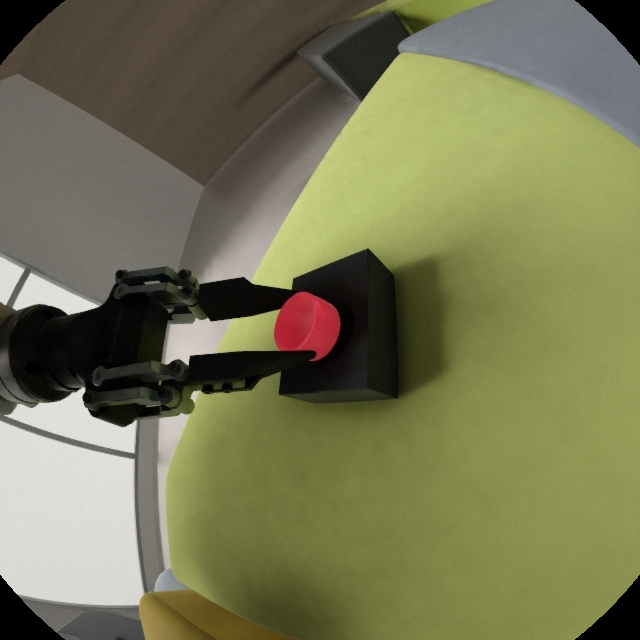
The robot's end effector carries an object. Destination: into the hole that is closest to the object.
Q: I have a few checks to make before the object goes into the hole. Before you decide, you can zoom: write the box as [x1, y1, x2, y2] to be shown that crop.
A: [270, 270, 390, 390]
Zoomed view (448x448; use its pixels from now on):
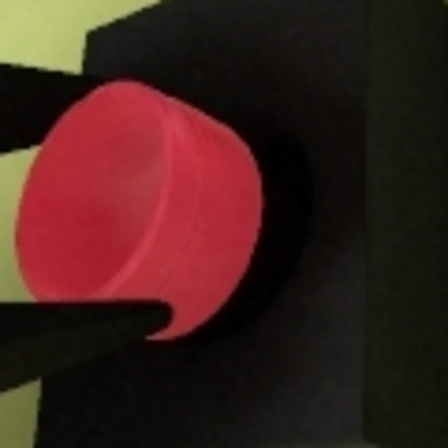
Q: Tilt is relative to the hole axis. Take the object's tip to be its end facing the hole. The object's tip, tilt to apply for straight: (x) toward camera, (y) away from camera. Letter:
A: y
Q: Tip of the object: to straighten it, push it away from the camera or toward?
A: Away
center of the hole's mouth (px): (207, 224)
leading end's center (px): (184, 233)
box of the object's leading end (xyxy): [110, 129, 269, 341]
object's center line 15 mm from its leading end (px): (104, 200)
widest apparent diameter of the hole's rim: 251 px
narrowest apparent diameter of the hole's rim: 179 px
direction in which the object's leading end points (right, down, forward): [0.70, 0.32, 0.64]
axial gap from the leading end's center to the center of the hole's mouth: 1.4 mm
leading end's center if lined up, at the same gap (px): (201, 221)
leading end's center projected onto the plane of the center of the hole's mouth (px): (190, 236)
